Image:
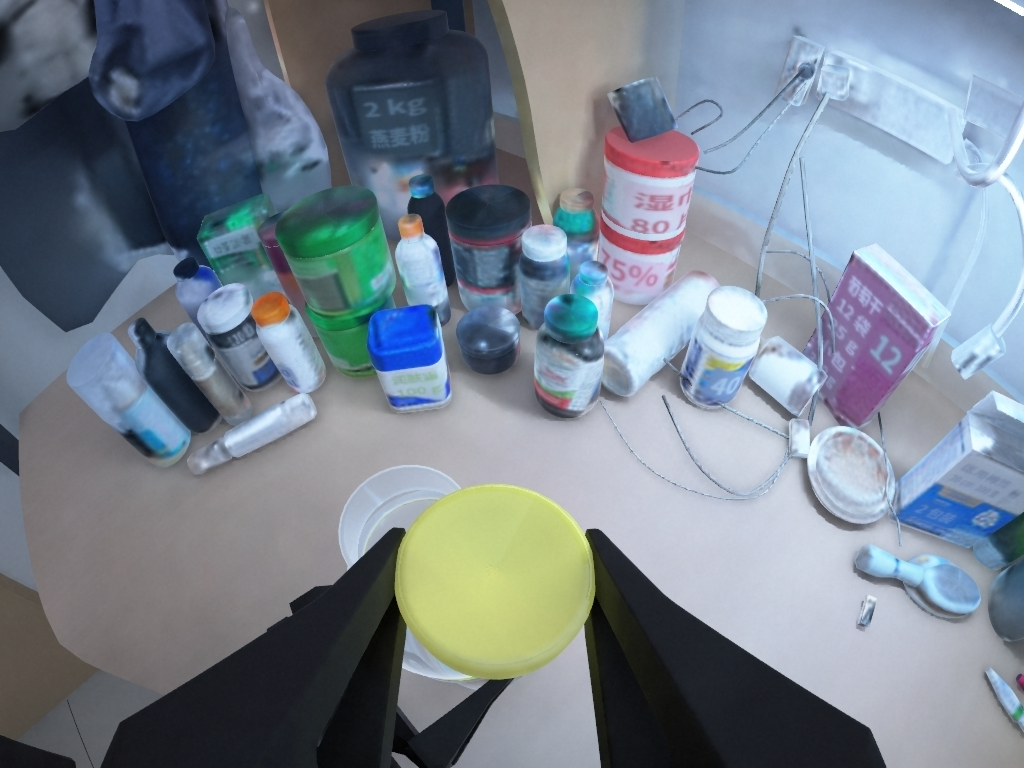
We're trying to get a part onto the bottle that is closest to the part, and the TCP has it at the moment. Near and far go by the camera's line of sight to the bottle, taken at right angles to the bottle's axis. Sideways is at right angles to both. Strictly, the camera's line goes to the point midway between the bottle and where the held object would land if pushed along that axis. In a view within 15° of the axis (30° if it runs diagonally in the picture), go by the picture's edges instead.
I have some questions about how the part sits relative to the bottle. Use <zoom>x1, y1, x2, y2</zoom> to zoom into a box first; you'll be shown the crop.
<zoom>190, 158, 800, 768</zoom>
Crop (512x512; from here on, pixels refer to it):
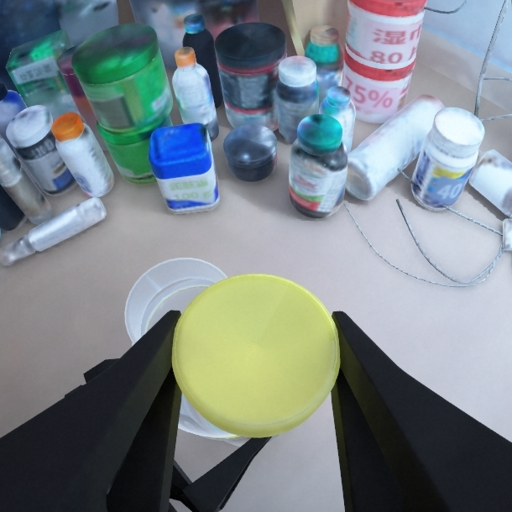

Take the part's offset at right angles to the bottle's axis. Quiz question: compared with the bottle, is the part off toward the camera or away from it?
Toward it

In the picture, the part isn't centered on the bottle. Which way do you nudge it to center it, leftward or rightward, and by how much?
Leftward, 11 mm

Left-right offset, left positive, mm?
-11 mm

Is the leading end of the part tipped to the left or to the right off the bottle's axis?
left

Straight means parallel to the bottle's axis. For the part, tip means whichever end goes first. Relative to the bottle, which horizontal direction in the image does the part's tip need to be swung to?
Right

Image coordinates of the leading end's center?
(256, 364)

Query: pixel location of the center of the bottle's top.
(179, 308)

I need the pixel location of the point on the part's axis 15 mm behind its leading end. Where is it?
(255, 349)

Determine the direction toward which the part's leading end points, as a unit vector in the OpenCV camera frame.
[-0.03, 0.64, 0.77]

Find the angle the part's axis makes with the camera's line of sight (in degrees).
15°

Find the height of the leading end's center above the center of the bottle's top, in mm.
4 mm

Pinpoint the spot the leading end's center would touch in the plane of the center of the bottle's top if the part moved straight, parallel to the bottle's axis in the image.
(257, 368)

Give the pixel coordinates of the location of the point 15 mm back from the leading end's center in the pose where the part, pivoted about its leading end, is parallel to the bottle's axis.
(250, 351)

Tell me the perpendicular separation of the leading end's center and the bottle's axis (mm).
31 mm
